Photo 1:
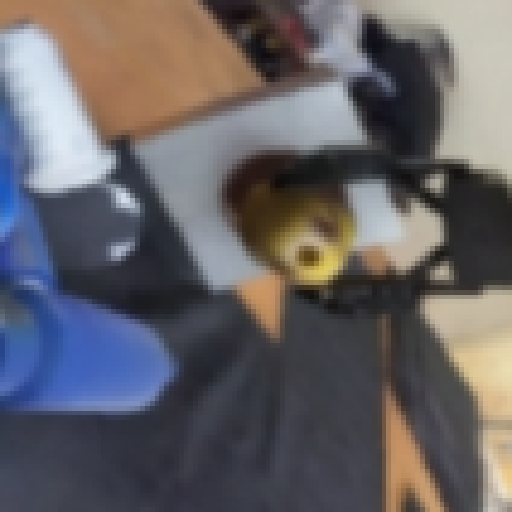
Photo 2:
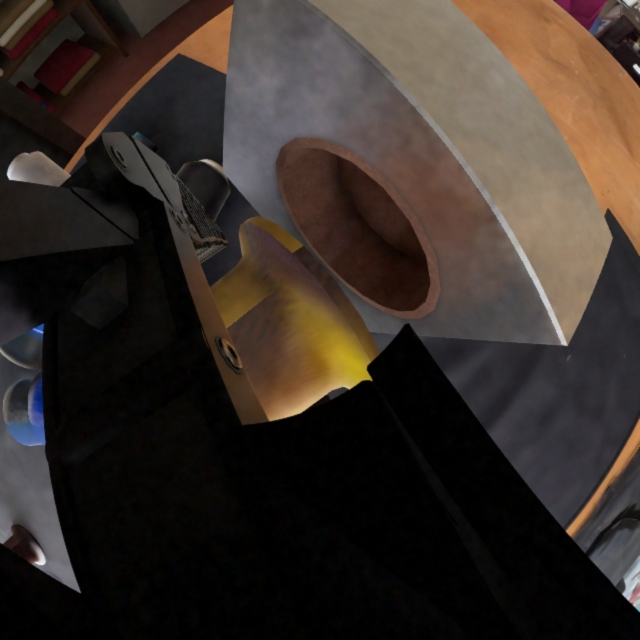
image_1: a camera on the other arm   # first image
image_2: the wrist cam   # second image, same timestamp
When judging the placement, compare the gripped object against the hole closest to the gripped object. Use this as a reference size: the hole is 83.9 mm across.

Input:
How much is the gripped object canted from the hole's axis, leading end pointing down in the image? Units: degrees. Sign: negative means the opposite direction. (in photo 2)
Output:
4

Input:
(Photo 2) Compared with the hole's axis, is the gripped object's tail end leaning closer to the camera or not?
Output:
Yes

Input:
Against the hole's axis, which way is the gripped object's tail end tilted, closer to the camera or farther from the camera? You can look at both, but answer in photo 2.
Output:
Closer

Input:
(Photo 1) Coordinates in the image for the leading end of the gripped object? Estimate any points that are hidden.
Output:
(296,226)

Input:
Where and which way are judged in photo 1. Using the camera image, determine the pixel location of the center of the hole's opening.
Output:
(284,201)

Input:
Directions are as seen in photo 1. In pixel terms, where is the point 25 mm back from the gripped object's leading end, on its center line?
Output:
(299,233)

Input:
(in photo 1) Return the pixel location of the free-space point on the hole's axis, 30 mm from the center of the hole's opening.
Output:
(288,212)

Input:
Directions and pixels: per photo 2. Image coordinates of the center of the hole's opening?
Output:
(347,236)

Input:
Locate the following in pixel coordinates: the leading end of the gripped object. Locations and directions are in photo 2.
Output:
(309,308)

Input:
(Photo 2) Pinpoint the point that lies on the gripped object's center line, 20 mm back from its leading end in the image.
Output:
(269,339)

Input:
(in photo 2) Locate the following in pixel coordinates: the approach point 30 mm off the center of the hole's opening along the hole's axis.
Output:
(295,281)

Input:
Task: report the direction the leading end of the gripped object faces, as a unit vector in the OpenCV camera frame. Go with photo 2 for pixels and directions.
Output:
[0.76, -0.60, 0.24]

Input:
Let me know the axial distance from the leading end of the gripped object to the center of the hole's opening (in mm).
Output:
33.2

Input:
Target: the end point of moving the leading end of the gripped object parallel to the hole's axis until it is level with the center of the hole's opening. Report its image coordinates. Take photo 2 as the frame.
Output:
(366,257)

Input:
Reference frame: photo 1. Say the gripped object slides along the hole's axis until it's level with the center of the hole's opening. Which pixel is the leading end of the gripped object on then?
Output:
(292,213)
